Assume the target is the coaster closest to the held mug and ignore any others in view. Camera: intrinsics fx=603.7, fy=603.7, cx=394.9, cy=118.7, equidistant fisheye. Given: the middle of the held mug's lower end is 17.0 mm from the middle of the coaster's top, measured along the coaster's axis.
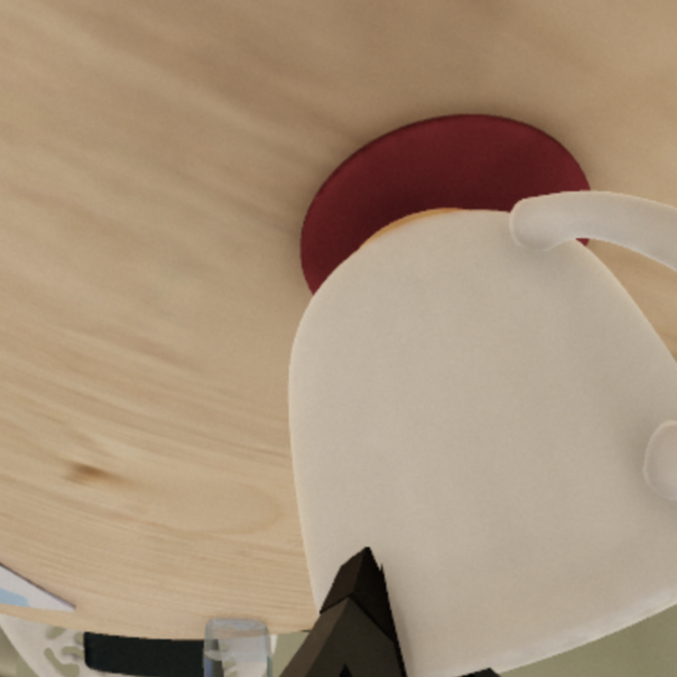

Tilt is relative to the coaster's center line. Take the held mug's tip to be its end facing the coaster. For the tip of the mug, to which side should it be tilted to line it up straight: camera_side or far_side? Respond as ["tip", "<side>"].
["tip", "far_side"]
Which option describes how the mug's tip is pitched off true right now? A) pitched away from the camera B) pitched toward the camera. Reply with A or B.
B
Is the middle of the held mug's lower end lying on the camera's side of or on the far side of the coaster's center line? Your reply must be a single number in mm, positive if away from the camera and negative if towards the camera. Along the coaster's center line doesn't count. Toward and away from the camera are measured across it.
-11.7
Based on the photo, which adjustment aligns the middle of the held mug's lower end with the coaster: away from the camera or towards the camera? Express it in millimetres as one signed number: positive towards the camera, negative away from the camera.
-11.7
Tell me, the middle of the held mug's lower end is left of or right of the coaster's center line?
left
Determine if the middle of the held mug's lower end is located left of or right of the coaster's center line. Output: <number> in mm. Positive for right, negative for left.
-8.6
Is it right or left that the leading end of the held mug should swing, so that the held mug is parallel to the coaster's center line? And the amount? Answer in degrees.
right, 4 deg
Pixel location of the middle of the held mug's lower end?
[427, 270]
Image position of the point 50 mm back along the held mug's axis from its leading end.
[484, 425]
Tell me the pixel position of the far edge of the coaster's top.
[475, 340]
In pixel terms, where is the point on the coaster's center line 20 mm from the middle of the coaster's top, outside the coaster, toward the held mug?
[466, 296]
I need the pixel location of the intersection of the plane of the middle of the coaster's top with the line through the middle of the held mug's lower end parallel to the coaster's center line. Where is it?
[418, 231]
